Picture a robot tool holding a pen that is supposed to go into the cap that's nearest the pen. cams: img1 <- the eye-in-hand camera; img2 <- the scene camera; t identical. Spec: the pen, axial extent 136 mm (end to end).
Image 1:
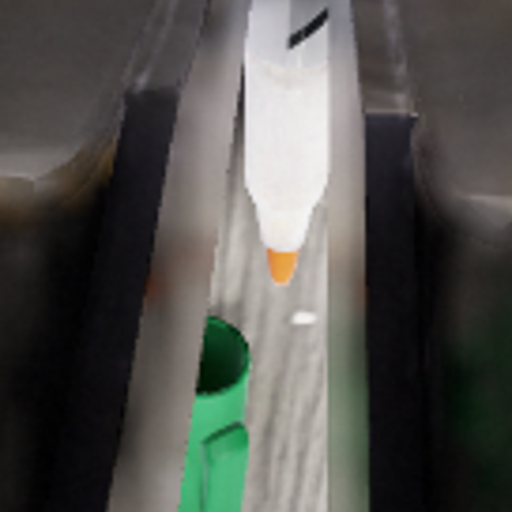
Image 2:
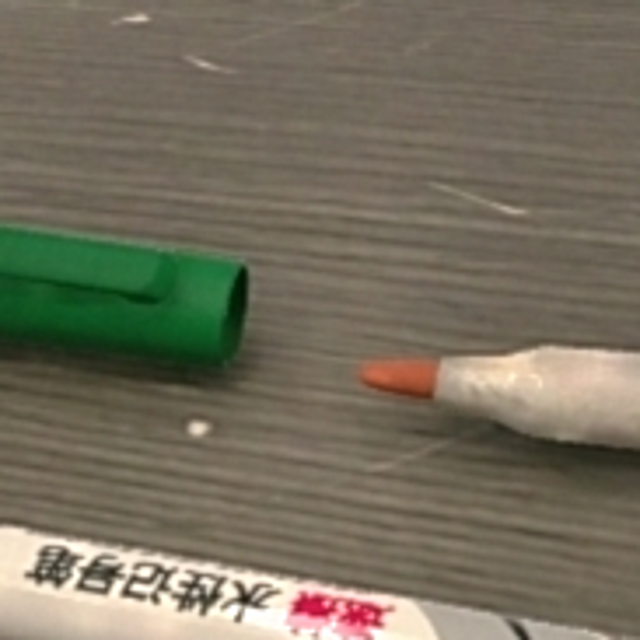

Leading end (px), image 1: (280, 280)
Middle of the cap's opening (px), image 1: (201, 355)
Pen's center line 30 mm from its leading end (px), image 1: (291, 78)
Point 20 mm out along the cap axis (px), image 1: (215, 235)
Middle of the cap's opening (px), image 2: (235, 315)
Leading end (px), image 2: (358, 373)
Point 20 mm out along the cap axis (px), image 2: (439, 343)
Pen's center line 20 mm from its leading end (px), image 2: (581, 395)
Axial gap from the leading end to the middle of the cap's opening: 13.9 mm
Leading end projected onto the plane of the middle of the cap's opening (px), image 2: (215, 353)
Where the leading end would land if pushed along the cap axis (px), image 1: (268, 362)

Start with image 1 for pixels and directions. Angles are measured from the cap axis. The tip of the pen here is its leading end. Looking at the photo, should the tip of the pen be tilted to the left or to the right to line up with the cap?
To the left.

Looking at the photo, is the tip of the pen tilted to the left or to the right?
To the right.

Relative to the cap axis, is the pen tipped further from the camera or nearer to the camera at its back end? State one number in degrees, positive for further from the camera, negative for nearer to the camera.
-1

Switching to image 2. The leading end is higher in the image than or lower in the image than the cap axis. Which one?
Lower

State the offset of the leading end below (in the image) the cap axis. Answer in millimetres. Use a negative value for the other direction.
3.8
